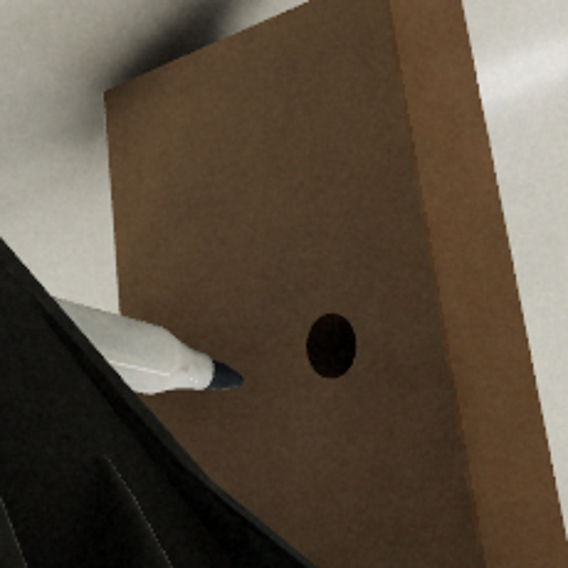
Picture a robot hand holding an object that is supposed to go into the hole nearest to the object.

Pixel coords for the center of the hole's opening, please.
(331, 345)
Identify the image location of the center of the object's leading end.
(241, 381)
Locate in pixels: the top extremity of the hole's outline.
(334, 313)
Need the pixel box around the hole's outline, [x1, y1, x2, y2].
[306, 313, 356, 378]
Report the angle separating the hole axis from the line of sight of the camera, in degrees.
40
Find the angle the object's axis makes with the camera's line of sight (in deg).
46
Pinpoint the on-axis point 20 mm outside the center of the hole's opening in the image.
(225, 326)
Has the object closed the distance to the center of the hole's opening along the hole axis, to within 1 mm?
no
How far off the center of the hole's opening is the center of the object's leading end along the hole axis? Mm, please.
14 mm
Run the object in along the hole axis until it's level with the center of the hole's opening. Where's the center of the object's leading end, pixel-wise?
(315, 393)
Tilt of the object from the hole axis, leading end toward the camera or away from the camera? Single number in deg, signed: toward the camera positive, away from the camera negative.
3
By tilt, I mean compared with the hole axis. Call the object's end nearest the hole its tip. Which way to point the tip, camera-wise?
Away from the camera.
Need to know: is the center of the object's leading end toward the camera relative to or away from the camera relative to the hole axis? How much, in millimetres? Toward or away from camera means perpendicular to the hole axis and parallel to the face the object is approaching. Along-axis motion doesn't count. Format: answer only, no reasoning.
2 mm away
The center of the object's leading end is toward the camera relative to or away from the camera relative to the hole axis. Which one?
away
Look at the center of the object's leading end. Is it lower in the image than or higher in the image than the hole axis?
lower
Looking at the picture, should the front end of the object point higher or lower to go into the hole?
higher
